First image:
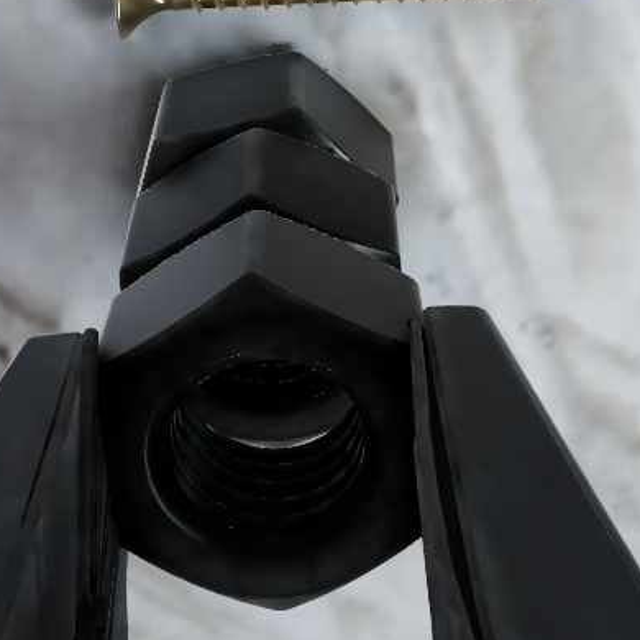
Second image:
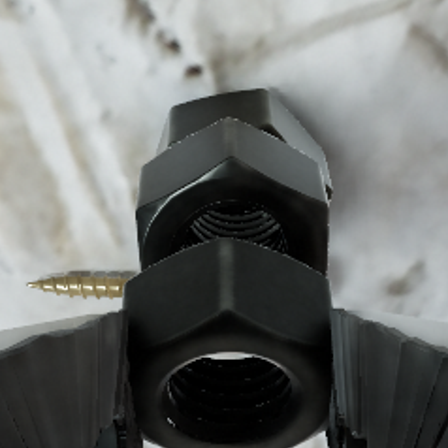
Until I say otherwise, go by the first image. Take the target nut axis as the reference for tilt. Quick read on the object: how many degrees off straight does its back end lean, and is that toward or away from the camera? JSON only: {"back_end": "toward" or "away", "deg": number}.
{"back_end": "toward", "deg": 10}
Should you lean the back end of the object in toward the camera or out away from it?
away
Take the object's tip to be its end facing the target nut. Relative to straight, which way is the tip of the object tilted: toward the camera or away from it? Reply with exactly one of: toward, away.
away
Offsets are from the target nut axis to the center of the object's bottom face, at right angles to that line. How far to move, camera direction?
2.8 mm away from the camera.
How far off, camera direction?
2.8 mm too close to the camera.
